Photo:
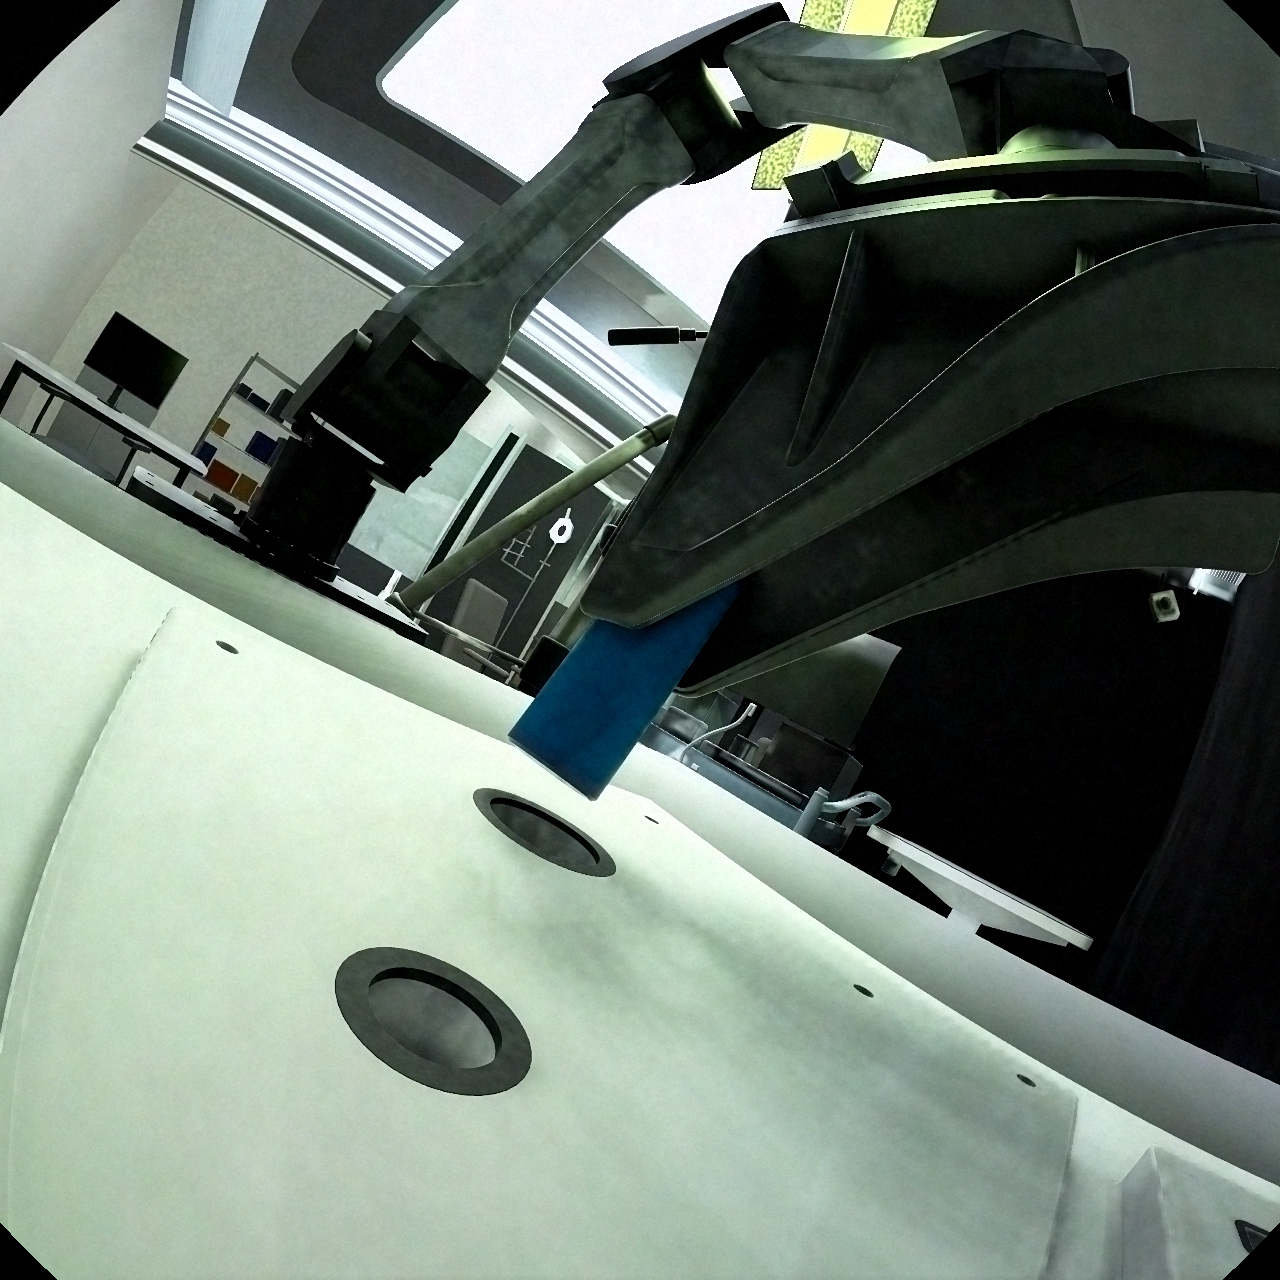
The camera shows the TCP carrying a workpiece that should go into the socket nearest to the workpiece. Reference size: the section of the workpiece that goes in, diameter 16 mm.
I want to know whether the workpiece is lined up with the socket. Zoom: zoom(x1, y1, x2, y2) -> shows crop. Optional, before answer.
zoom(350, 470, 850, 970)
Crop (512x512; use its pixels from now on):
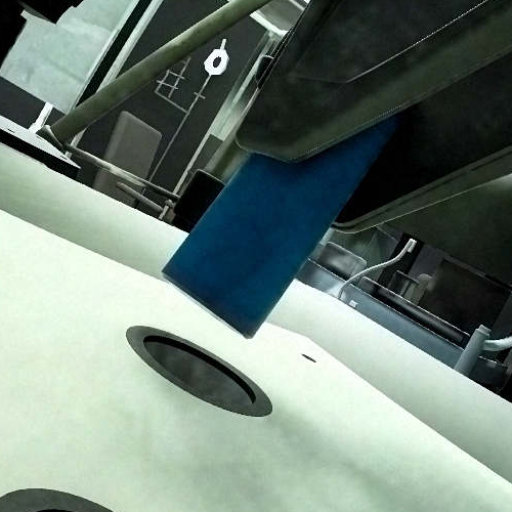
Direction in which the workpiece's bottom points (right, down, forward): [-0.57, 0.77, -0.30]
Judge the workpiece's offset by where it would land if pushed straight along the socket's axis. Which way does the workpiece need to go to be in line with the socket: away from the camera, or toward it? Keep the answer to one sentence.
It needs to go toward the camera.
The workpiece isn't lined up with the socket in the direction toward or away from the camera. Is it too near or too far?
Too far
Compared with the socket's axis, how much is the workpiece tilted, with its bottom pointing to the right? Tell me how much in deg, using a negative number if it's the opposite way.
-7
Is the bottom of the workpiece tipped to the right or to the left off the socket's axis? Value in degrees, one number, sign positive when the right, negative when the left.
-7
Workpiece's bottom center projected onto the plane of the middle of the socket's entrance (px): (182, 348)
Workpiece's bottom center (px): (204, 308)
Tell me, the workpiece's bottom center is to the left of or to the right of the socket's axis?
Left
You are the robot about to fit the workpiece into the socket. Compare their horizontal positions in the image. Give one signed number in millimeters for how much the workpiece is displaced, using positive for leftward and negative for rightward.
+3.6 mm
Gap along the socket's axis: 6.7 mm
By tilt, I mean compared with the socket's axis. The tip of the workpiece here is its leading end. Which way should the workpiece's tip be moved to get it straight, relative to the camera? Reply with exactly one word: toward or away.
away
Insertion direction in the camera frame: [-0.49, 0.87, -0.07]
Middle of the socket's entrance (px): (200, 369)
